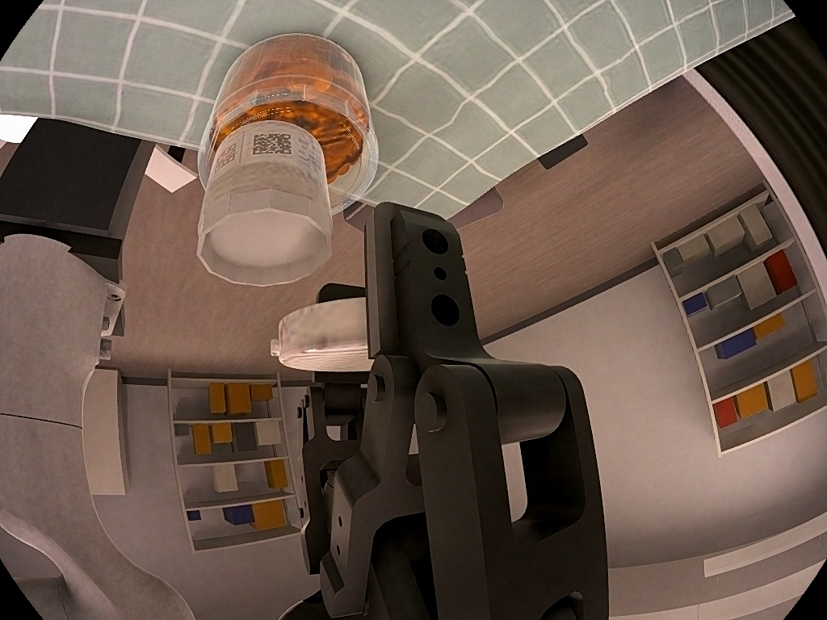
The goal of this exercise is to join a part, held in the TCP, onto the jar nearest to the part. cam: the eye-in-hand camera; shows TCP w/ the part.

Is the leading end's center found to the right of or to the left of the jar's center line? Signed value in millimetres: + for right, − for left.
+31.9
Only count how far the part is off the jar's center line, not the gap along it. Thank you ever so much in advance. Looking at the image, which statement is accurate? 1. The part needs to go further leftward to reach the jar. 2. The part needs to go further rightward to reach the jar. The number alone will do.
1
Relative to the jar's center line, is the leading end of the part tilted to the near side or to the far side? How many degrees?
Near side, 6°
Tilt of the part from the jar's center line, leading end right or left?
Right
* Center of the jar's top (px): [264, 254]
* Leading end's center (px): [370, 325]
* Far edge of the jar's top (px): [274, 285]
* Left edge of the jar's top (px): [199, 262]
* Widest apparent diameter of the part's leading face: 182 px
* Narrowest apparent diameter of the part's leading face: 46 px
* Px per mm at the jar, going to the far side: 1.6
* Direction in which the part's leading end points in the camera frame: [-0.09, -0.96, 0.28]
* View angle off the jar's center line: 57°
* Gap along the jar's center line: 31.8 mm
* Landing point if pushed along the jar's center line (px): [355, 238]
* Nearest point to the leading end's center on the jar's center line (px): [267, 342]
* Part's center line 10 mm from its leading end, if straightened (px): [375, 357]
